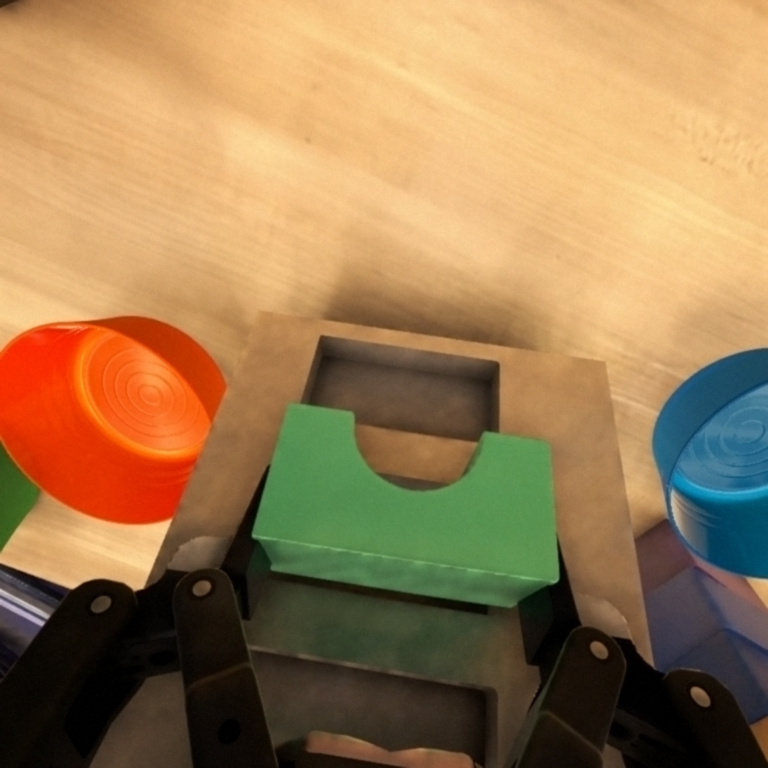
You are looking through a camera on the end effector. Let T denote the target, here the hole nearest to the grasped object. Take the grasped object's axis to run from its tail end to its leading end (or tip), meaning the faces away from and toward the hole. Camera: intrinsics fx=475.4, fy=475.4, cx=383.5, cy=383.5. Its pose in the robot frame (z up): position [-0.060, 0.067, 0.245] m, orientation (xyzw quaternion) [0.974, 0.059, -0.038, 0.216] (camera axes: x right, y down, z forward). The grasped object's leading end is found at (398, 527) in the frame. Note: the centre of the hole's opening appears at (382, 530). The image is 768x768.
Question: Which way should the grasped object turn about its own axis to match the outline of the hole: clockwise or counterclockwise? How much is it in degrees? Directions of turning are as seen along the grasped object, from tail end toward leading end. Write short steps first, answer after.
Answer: Across its leading end, its midline runs from (285, 510) to (513, 545)
Matched to the hole, that would run from (286, 509) to (513, 546)
So it's rolled about 1° counterclockwise
So: Clockwise, 1°
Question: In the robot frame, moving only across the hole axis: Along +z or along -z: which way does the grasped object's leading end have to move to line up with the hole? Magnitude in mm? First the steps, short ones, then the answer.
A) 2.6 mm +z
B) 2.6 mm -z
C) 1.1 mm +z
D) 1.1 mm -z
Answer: Move right ≈ -5.1 mm, along [1.00, -0.05, 0.05]
Move farther from the camera ≈ -1.6 mm, along [0.07, 0.49, -0.87]
z: -5.1 × 0.05 + -1.6 × -0.87 = 1.1 mm
So: C
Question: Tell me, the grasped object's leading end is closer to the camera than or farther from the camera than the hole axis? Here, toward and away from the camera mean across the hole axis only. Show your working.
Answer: Leading end at (398, 527), hole at (382, 530)
Gap along the axis ≈ 1.8 mm
Pushed straight in, it lands at (398, 529)
Its miss has a component of 4.9 px farther from the camera
Scale that way ≈ 3.02 px/mm
Offset = 4.9 / 3.02 = 1.6 mm
So: Farther
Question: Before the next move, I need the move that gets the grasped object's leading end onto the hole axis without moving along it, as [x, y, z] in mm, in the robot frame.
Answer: [-5.2, -0.5, 1.1]
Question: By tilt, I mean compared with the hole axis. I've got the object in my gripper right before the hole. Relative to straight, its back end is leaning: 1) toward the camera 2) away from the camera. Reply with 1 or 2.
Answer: 1
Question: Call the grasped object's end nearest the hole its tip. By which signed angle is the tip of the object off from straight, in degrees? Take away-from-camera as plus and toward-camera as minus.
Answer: +2°
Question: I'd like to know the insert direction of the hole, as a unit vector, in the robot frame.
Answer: [-0.02, -0.87, -0.49]
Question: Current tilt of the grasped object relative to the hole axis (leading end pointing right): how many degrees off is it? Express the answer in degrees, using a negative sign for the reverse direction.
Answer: 0
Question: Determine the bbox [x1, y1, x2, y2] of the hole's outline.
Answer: [248, 457, 499, 618]
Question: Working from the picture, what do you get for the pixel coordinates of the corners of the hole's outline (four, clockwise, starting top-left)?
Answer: (283, 457), (499, 491), (498, 618), (248, 575)
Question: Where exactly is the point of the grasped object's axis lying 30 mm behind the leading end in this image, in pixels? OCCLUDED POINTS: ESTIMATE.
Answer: (407, 494)
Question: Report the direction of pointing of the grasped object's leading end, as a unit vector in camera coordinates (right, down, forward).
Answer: [-0.06, 0.55, 0.83]
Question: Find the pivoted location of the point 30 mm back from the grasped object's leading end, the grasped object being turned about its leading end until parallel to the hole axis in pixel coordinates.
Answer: (407, 491)
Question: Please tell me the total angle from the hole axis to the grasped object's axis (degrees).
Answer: 2°
